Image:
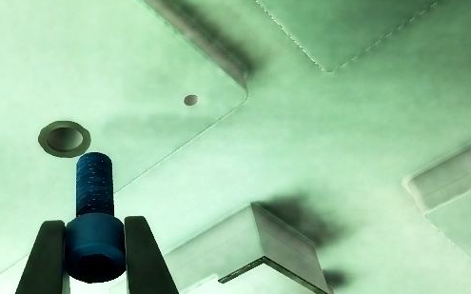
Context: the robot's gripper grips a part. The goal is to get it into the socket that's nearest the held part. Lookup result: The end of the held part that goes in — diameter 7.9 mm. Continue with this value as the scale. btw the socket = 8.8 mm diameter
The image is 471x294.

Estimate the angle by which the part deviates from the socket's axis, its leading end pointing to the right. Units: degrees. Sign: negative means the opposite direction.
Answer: 1
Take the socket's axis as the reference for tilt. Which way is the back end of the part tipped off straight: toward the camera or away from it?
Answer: The back end is tipped toward the camera.
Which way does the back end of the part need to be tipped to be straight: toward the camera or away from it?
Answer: The back end needs to be tipped away from the camera.
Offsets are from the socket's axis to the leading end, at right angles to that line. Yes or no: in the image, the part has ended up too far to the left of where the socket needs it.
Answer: No
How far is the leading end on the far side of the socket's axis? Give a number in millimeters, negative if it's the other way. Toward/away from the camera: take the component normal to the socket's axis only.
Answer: -5
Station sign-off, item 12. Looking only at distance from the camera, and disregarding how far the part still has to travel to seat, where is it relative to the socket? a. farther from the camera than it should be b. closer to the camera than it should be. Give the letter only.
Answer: b
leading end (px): (94, 163)
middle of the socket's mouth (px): (64, 140)
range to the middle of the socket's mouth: 13.8 cm
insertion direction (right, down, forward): [-0.09, -0.76, 0.65]
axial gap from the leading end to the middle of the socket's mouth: 13 mm
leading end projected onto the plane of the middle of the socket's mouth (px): (92, 123)
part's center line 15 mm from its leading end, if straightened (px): (96, 217)
